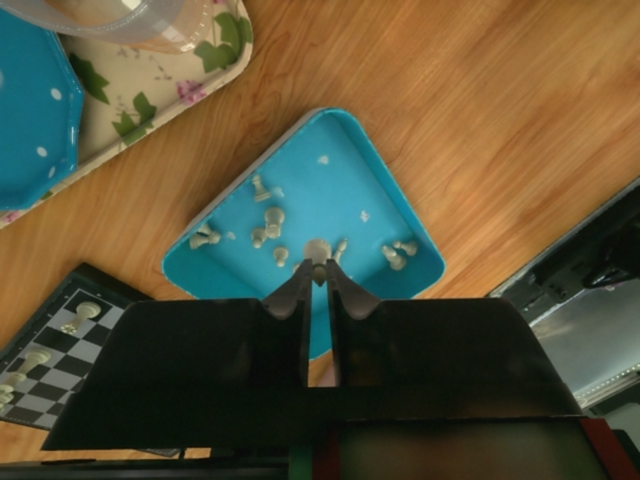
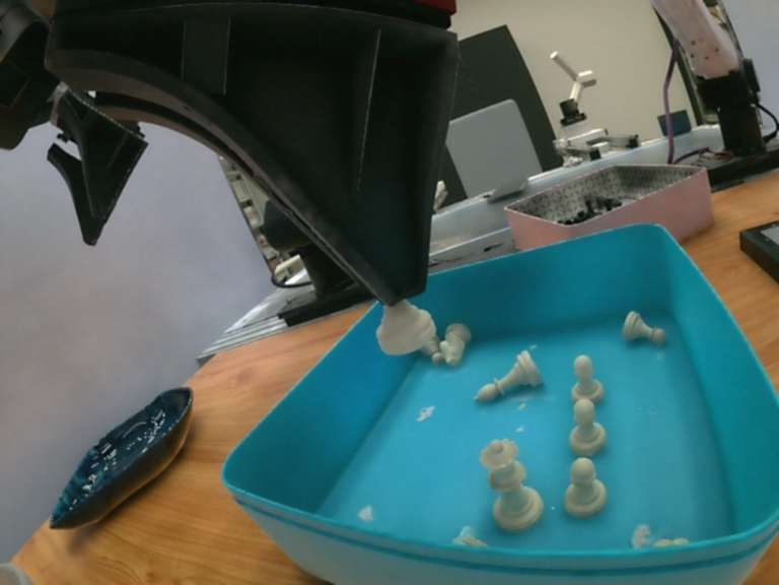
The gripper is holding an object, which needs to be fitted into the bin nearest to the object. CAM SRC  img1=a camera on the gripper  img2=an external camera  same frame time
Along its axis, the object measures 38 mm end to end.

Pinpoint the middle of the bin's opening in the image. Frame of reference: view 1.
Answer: (317, 271)
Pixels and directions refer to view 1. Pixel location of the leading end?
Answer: (316, 250)
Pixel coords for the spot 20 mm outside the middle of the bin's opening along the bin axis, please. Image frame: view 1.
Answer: (320, 286)
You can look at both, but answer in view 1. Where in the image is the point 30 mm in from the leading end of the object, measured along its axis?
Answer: (319, 277)
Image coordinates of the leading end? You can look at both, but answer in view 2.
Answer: (408, 338)
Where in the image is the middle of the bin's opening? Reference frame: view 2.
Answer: (487, 332)
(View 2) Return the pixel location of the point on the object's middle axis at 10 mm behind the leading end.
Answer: (398, 313)
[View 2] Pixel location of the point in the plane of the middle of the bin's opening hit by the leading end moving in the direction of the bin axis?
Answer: (426, 377)
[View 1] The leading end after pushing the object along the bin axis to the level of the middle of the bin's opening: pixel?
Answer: (314, 238)
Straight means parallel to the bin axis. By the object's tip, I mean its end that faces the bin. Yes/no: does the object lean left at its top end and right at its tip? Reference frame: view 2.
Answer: no
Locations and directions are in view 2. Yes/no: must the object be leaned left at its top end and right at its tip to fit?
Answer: yes
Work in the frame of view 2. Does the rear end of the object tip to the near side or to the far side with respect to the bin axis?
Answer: Near side
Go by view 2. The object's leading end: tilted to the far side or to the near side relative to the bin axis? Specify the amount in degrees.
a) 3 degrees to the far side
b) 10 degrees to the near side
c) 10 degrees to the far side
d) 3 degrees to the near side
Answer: a
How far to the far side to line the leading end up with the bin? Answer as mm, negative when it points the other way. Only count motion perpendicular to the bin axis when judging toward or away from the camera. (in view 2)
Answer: +15
